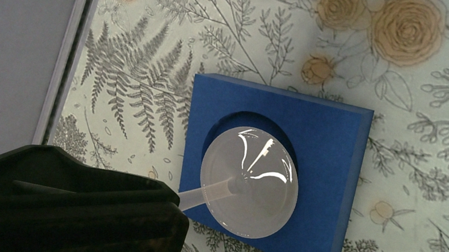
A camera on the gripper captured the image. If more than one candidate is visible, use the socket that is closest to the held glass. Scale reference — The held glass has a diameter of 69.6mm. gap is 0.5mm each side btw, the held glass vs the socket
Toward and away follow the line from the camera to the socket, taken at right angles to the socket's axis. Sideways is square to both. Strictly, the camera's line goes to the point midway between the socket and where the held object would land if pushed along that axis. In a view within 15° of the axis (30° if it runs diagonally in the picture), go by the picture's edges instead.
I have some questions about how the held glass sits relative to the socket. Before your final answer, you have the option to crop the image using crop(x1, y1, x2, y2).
crop(140, 22, 370, 252)
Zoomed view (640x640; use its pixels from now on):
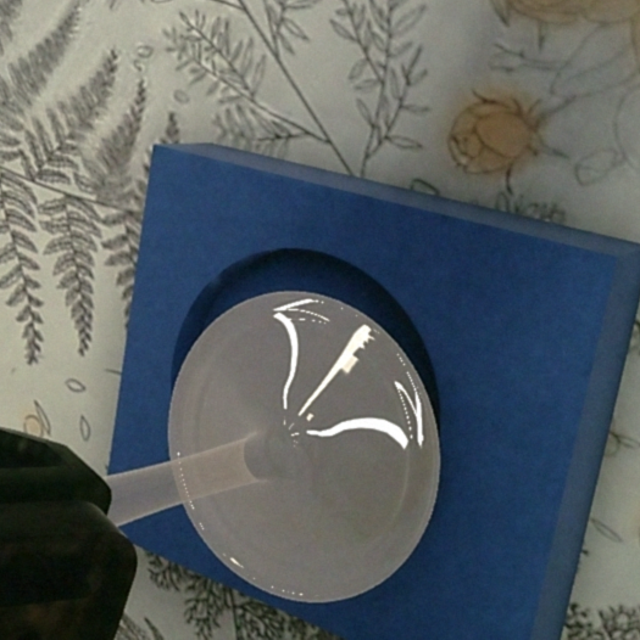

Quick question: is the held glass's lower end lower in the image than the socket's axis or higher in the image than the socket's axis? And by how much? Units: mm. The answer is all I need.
9.2 mm lower

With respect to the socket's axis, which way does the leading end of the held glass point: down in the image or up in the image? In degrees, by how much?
3.3° down
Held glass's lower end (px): (298, 445)
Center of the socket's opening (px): (296, 402)
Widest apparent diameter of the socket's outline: 312 px
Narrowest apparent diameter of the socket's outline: 261 px
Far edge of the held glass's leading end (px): (183, 489)
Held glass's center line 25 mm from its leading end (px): (237, 463)
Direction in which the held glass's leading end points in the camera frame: [0.55, -0.05, 0.83]
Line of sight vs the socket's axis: 32.6°
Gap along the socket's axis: 3.5 mm
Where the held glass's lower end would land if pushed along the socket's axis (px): (306, 442)
